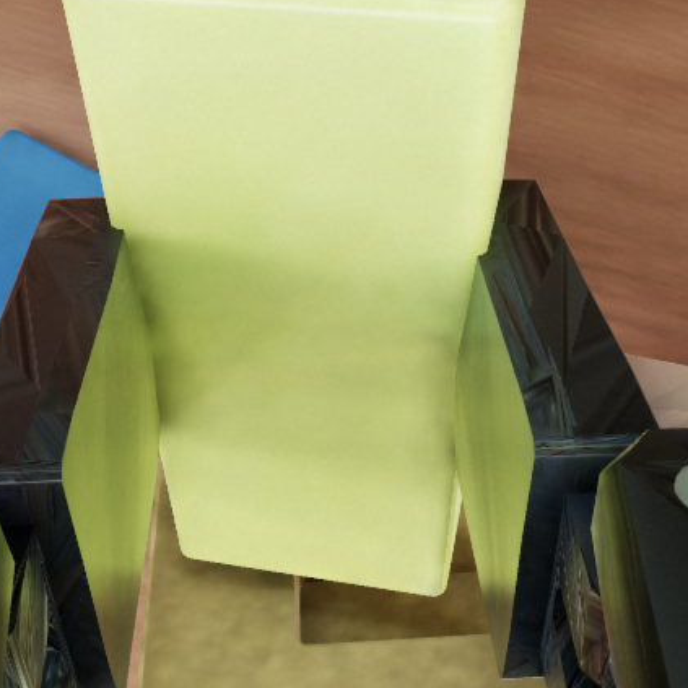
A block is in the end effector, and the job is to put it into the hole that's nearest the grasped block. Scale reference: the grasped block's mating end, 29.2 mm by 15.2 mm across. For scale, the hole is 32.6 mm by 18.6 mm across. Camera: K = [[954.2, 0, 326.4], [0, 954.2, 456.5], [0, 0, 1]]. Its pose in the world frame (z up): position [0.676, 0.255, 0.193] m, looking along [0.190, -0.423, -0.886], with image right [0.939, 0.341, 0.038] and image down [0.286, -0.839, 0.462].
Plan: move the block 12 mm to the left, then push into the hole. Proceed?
No. That move goes the wrong way. Turn the block 15° anticlockwise, as seen from its tail end. Shift the block 12 mm to the right. Then slide it straight in.

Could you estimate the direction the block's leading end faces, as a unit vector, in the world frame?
[0.35, -0.88, -0.31]

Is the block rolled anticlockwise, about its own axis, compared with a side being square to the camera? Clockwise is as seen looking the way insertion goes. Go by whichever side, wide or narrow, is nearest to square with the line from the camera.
No

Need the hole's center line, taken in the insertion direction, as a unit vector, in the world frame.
[0.36, -0.87, -0.33]

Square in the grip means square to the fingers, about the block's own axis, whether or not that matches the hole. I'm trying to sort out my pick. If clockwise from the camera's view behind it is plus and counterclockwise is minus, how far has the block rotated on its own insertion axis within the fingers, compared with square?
14°

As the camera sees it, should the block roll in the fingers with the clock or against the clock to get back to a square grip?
against the clock

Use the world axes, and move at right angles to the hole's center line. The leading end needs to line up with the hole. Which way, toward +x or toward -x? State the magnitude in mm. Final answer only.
+x, 11 mm

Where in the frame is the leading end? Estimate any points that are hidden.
(324, 528)

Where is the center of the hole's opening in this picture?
(430, 569)

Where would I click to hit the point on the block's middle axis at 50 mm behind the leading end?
(312, 93)

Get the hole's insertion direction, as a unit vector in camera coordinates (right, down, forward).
[0.03, 0.68, 0.73]

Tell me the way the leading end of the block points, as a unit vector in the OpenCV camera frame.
[0.02, 0.70, 0.72]

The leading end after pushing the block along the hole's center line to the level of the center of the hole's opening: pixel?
(326, 573)
